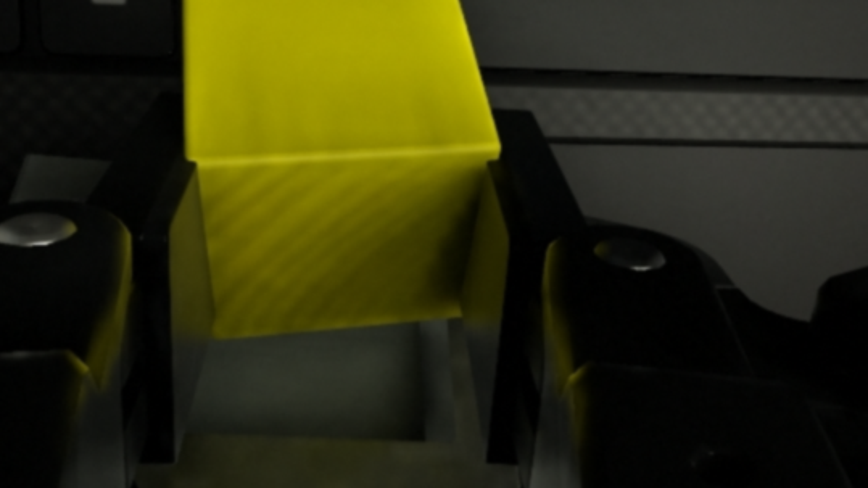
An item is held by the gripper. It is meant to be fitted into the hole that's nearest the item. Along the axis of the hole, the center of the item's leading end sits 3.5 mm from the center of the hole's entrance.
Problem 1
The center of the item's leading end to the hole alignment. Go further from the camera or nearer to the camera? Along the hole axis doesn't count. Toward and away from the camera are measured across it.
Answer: Nearer
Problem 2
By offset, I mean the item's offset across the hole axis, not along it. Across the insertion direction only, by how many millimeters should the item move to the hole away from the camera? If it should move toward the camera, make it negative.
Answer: -11.8 mm
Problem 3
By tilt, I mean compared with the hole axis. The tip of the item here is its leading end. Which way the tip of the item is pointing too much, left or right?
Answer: It points too much to the right.
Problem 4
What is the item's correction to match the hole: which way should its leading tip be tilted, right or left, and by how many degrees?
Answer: Left, 4.2 degrees
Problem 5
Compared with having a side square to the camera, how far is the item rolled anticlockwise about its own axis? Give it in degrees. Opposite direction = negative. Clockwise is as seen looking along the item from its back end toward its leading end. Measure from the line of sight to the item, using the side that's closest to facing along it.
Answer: 6.7
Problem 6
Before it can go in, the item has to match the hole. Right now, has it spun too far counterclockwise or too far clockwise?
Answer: counterclockwise
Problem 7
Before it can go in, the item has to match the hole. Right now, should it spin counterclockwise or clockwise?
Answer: clockwise
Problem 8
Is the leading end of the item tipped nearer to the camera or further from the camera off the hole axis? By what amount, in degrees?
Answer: 5.0 deg further
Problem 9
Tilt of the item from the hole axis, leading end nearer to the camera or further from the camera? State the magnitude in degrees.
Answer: 5.0 deg further
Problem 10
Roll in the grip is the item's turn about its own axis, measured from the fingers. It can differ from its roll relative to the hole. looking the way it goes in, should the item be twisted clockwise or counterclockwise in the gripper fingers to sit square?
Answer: clockwise
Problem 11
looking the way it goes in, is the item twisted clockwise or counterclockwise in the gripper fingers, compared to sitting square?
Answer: counterclockwise
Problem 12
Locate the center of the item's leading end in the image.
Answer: (329, 226)
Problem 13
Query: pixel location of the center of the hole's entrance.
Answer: (321, 319)
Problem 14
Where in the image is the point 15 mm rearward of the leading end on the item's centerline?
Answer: (331, 141)
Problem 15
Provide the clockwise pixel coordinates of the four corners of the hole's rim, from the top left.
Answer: (204, 212), (440, 231), (456, 442), (168, 432)
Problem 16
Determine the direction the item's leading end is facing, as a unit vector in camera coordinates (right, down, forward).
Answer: [-0.13, 0.65, 0.75]
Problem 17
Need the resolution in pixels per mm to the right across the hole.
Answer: 8.6
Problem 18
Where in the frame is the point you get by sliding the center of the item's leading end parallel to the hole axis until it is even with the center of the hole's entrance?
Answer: (326, 246)
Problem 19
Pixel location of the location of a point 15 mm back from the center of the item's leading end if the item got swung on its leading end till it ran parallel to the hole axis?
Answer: (342, 134)
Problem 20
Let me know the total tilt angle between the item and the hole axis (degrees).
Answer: 6.5
